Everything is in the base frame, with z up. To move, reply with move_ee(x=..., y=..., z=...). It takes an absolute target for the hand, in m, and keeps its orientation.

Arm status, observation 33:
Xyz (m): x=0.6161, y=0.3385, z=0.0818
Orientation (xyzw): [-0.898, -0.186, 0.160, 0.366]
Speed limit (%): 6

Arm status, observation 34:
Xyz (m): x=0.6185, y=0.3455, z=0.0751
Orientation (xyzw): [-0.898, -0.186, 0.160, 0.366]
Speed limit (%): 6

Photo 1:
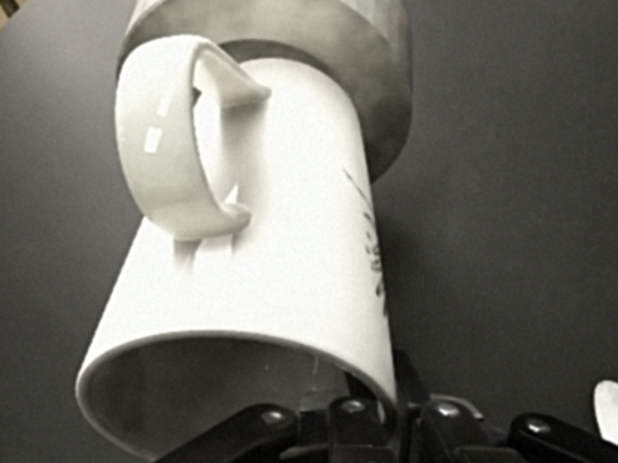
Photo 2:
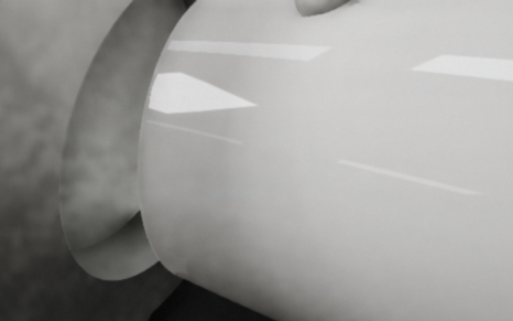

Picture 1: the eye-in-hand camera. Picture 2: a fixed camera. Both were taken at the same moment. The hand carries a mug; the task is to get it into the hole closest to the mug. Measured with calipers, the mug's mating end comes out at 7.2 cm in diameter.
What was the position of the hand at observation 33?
x=0.6161, y=0.3385, z=0.0818
